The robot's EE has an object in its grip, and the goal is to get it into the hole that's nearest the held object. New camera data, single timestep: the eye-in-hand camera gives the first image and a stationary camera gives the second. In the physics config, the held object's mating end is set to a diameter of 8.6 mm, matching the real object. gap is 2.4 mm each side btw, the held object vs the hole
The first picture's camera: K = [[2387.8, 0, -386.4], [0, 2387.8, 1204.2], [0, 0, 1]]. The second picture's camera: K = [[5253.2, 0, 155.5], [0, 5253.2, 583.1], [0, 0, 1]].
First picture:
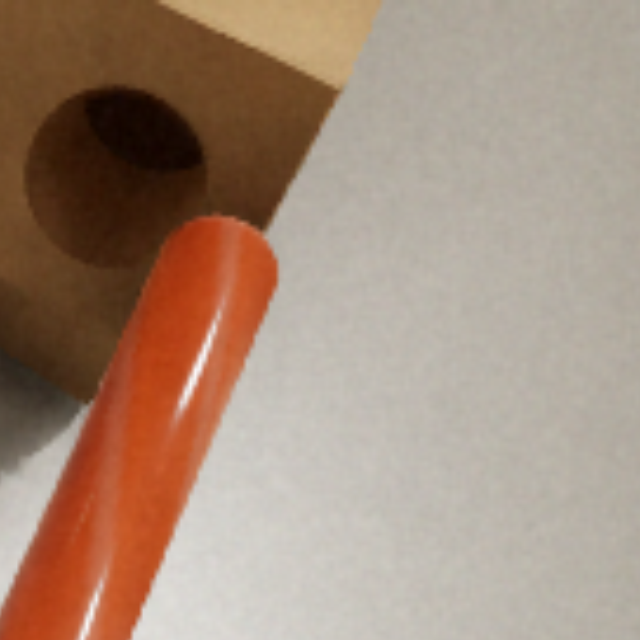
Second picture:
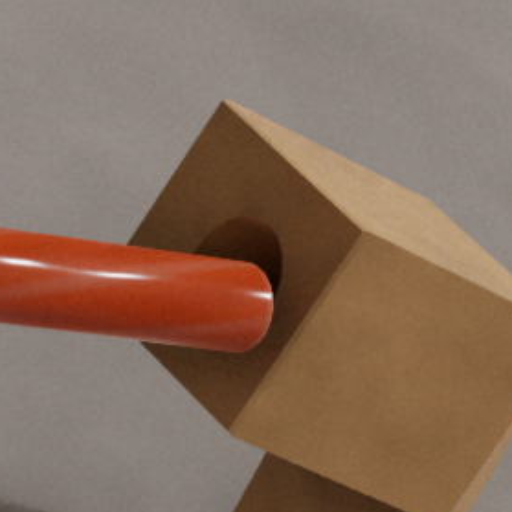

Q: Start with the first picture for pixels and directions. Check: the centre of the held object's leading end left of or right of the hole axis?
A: right
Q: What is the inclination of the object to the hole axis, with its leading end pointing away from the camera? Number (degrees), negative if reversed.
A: -13.2
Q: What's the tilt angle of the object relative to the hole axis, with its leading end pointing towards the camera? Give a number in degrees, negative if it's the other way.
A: 13.2
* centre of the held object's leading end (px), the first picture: [220, 264]
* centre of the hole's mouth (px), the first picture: [114, 180]
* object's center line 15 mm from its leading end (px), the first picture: [158, 408]
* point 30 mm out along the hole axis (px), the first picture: [3, 381]
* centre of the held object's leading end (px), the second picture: [245, 307]
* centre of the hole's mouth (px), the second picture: [230, 281]
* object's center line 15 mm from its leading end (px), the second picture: [121, 291]
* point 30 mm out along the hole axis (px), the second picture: [11, 180]
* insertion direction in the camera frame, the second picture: [0.68, 0.27, 0.68]
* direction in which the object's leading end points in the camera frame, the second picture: [0.78, 0.07, 0.63]
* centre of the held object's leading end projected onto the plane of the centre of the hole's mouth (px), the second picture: [283, 325]
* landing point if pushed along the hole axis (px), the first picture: [236, 230]
